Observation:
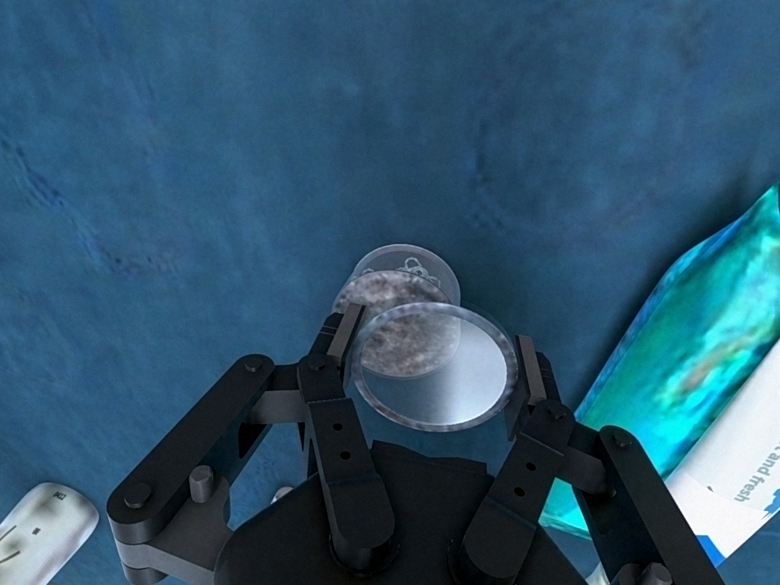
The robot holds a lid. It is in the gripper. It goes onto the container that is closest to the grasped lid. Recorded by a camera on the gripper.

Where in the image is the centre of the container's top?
(394, 327)
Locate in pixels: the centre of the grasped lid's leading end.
(432, 362)
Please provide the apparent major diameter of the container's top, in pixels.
132 px
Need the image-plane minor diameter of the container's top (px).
107 px
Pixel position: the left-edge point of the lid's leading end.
(354, 345)
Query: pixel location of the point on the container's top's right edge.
(459, 342)
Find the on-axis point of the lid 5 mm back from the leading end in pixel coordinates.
(431, 371)
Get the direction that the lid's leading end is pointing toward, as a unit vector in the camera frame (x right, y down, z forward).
[0.15, -0.51, 0.84]
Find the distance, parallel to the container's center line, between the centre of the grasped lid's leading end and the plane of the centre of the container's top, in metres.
0.0302 m
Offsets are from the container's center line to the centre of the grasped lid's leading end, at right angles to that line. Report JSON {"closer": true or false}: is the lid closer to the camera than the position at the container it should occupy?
{"closer": true}
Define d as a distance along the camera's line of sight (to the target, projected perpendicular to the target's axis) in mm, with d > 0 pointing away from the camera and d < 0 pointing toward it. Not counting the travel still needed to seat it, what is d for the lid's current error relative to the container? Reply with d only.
-9.7
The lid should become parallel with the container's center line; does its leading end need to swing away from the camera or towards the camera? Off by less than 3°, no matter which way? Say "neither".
neither
